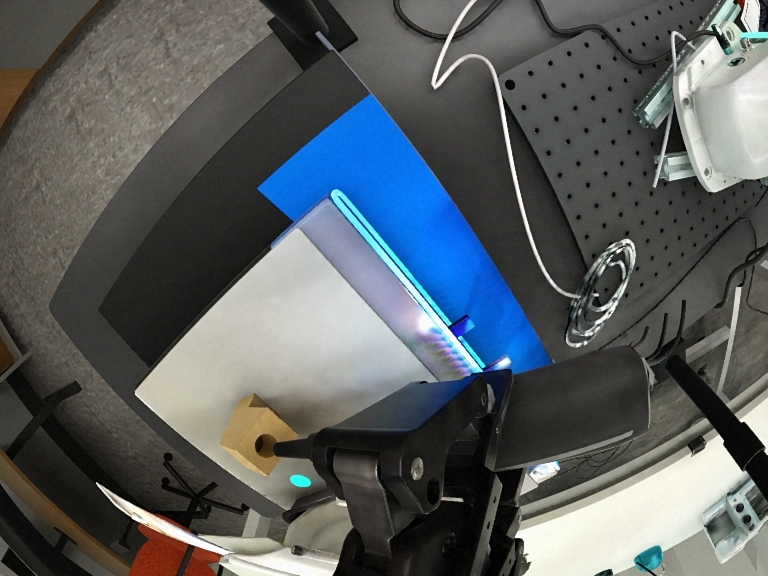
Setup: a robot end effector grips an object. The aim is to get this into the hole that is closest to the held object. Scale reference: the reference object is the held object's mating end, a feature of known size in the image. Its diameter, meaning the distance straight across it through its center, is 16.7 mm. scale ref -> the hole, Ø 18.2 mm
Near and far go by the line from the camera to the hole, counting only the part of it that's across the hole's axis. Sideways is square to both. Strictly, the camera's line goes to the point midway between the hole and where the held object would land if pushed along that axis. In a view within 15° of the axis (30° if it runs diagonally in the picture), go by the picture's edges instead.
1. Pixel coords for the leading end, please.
(278, 449)
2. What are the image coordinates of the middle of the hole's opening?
(266, 446)
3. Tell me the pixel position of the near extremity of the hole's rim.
(255, 443)
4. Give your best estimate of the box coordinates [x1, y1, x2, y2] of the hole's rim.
[254, 433, 277, 458]
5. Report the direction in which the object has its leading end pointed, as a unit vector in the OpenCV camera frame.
[-0.91, 0.26, 0.32]
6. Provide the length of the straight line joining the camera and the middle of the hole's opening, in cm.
26.7 cm
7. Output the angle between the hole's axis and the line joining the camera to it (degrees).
24 degrees
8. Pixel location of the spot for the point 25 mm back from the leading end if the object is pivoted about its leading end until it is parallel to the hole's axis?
(296, 453)
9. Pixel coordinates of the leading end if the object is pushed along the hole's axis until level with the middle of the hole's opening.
(261, 445)
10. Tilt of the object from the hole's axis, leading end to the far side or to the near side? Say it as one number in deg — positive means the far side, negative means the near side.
-23
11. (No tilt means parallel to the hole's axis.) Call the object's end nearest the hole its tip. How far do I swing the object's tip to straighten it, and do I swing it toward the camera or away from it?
23°, away from the camera
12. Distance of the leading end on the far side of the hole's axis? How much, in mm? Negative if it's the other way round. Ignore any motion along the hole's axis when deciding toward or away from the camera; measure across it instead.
-4
